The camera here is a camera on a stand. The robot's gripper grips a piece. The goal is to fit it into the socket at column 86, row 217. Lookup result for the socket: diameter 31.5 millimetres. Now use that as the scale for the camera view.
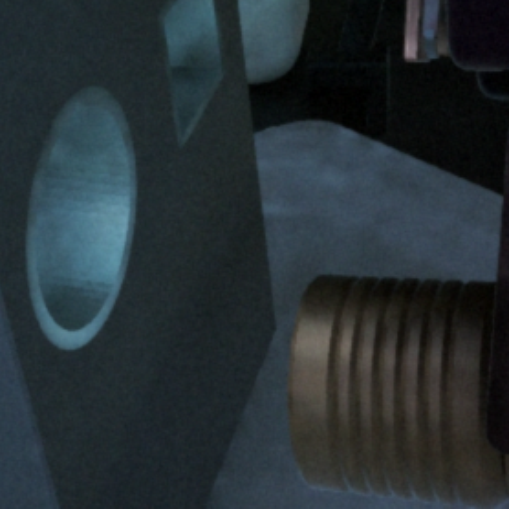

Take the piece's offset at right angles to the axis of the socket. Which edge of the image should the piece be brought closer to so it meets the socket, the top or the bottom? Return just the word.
top
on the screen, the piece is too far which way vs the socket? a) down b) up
a
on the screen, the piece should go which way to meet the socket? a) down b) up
b
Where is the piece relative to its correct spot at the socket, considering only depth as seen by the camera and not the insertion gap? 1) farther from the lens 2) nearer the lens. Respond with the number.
1
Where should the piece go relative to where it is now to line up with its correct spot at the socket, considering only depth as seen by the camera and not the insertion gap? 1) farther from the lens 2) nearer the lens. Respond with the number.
2
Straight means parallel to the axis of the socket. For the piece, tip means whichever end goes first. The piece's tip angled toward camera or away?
away
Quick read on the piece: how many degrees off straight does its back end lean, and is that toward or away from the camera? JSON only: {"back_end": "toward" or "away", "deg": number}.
{"back_end": "toward", "deg": 2}
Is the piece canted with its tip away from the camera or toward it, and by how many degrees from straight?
Tip away from the camera, 2°
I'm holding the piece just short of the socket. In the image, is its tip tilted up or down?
Down
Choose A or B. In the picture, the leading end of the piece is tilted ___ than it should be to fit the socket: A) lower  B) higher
A
